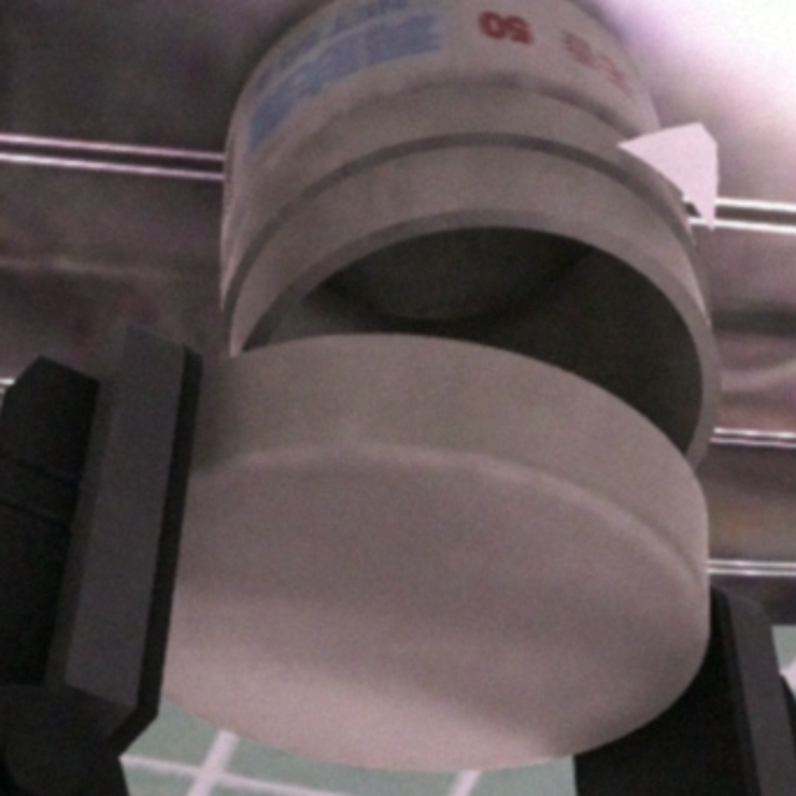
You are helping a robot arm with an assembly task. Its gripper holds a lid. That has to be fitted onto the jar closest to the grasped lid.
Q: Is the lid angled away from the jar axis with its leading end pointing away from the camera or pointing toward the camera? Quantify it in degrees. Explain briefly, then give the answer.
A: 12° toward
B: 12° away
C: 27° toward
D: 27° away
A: If it were straight, the lid would be seen about 44° from end-on
It's seen about 56° from end-on
Its tail end leans 56 - 44 = 12° away from the camera, so its leading end points toward the camera
So: A

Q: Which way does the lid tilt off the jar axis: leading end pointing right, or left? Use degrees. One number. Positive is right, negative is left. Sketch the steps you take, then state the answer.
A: Leading end at (407, 525)
10 mm back along its center line: (398, 621)
If it were straight, that would be at (414, 606)
The difference has a component of 18.6 px left
At about 11.66 px/mm, that's 18.6 / 11.66 = 1.6 mm
Its tail end leans asin(1.6 / 10) = 9° that way, so its leading end points right
So: 9

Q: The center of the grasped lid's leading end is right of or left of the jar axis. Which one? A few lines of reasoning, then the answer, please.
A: Leading end at (407, 525), jar at (476, 416)
Gap along the axis ≈ 10.3 mm
Pushed straight on, it lands at (401, 449)
Its miss has a component of 78.9 px left
Scale that way ≈ 10.68 px/mm
Offset = 78.9 / 10.68 = 7.4 mm
So: Left

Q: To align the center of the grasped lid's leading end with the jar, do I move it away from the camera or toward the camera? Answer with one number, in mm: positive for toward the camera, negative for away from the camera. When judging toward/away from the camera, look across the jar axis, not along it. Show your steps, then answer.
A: Leading end at (407, 525), jar at (476, 416)
Gap along the axis ≈ 10.3 mm
Pushed straight on, it lands at (401, 449)
Its miss has a component of 24.5 px away from the camera
Scale that way ≈ 8.04 px/mm
Offset = 24.5 / 8.04 = 3.0 mm
So: 3.0
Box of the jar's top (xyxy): [228, 210, 719, 587]
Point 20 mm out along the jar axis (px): (498, 569)
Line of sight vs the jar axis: 41°
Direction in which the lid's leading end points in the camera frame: [0.07, -0.80, 0.60]
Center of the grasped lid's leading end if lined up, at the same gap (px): (487, 491)
